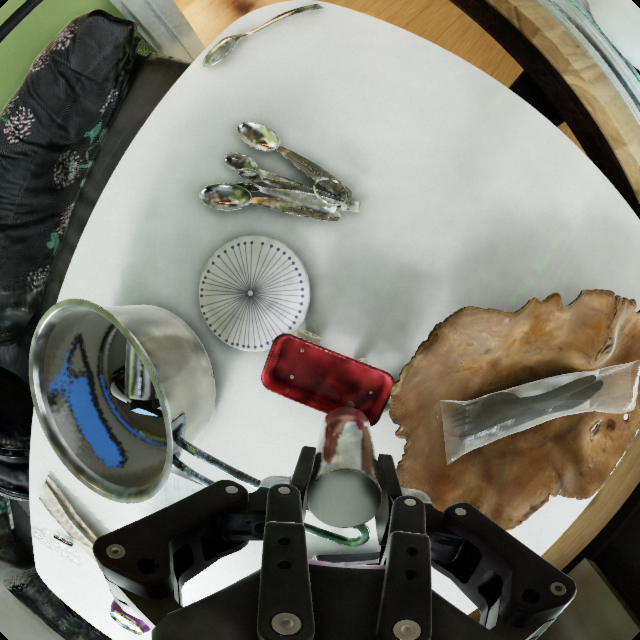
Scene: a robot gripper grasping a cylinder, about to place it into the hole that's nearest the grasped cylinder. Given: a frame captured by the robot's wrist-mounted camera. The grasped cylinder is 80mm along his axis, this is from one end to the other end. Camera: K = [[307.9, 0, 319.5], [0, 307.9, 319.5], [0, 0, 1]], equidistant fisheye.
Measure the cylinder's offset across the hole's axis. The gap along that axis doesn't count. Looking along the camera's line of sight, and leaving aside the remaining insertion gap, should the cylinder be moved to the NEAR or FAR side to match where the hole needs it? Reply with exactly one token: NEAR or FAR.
NEAR
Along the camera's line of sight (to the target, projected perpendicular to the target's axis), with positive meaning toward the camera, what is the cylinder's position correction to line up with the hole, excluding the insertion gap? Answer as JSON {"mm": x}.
{"mm": 19}
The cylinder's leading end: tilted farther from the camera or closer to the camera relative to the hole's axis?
Farther
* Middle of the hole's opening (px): (326, 382)
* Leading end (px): (345, 429)
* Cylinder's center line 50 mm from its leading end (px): (345, 466)
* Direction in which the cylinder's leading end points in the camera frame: [0.08, -0.04, 1.00]
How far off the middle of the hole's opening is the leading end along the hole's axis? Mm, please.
Hard to tell from this far: probably 27 to 52 mm. A closer look would settle it.
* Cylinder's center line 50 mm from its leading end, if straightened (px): (344, 470)
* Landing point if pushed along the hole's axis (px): (346, 408)
